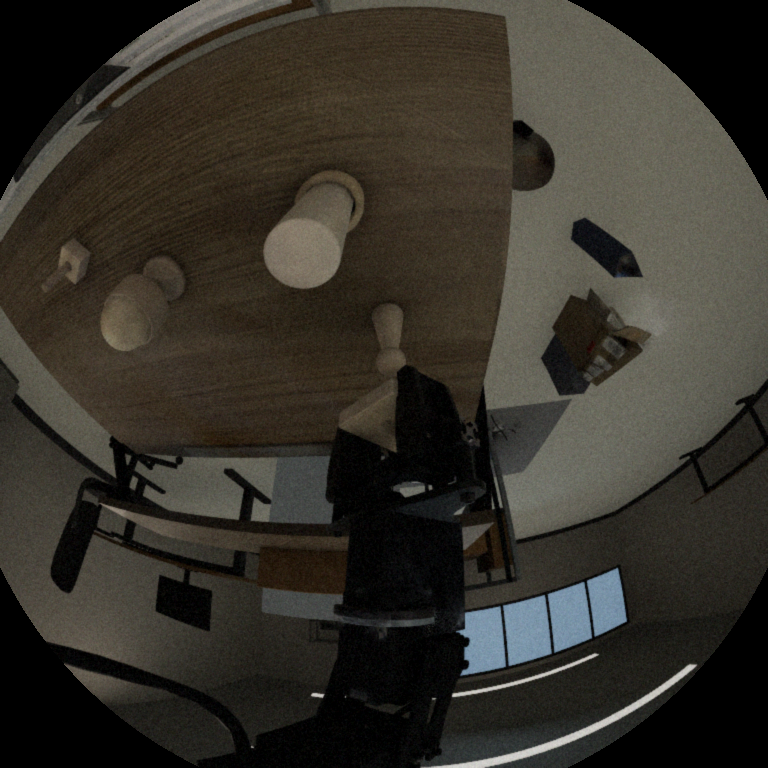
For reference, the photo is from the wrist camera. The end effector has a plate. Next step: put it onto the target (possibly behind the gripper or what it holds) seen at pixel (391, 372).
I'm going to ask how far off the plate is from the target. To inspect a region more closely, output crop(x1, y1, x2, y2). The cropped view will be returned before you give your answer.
crop(300, 290, 460, 450)
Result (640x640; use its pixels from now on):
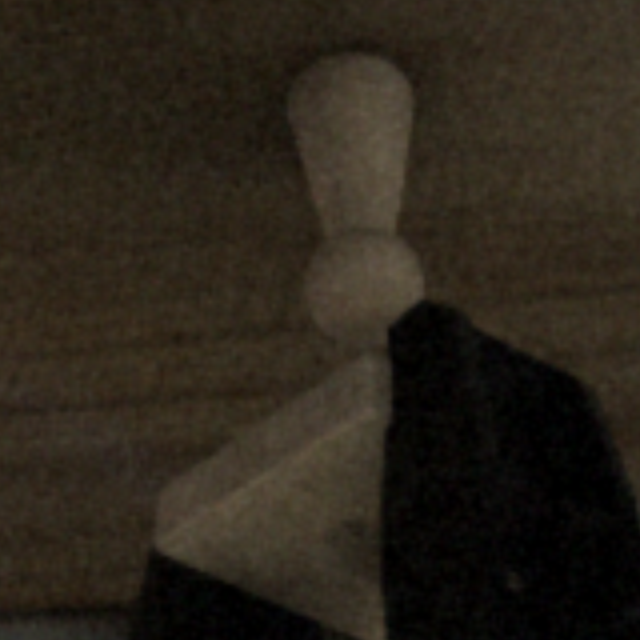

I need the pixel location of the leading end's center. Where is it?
(382, 490)

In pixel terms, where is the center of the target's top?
(367, 328)

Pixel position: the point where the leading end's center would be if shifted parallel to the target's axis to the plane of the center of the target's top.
(368, 300)

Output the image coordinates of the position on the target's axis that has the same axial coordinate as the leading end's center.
(380, 516)

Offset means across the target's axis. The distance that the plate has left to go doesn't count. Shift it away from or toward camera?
Away

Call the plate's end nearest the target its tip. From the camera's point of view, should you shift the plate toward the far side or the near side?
The far side

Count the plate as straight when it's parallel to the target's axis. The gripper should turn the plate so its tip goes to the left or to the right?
So the tip goes to the left.

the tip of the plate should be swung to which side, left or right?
left
